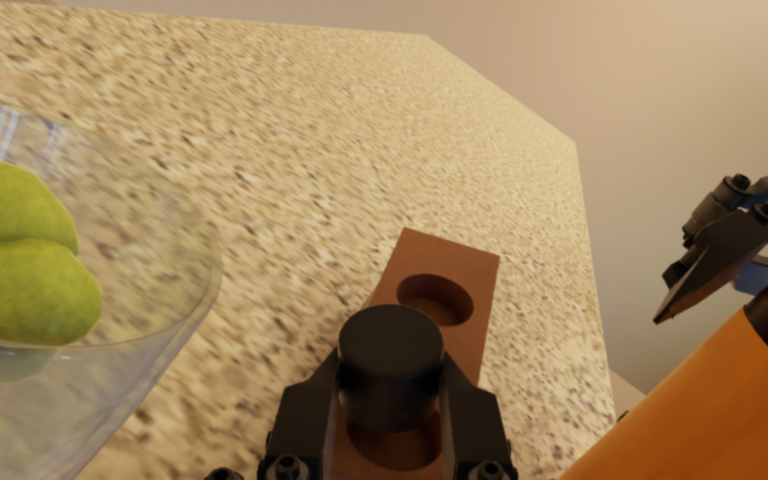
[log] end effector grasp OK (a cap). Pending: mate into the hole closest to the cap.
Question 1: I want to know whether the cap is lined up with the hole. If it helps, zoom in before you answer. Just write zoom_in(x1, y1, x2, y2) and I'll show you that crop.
zoom_in(240, 240, 480, 480)
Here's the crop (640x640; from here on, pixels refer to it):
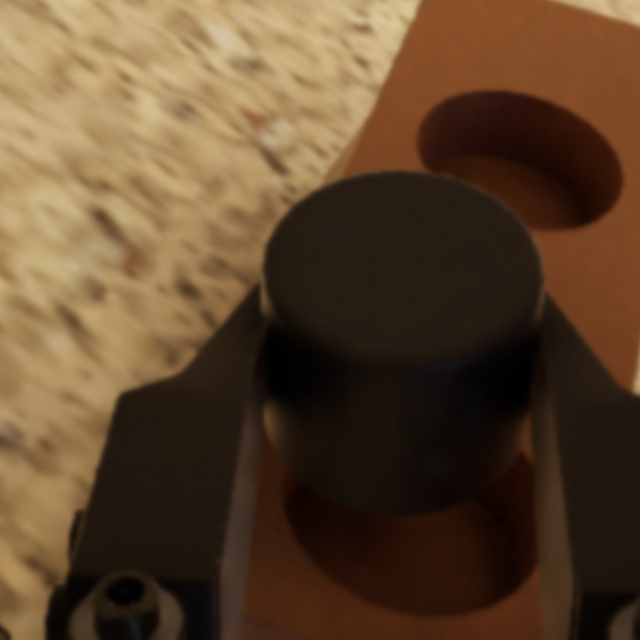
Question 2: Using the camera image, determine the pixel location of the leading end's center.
(395,406)
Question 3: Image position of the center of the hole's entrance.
(416,496)
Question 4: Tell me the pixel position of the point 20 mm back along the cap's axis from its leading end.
(402,283)
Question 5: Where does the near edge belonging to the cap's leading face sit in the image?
(364,512)
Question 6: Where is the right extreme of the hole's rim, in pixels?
(548,538)
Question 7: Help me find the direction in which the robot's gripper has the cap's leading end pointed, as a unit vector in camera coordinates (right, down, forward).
[-0.03, 0.82, 0.57]
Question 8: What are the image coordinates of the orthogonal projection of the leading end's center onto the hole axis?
(439,419)
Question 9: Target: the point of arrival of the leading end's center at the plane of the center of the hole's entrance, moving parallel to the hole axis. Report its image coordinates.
(374,484)
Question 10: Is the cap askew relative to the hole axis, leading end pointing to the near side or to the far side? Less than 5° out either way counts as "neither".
neither
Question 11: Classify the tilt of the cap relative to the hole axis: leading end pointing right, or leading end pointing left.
right
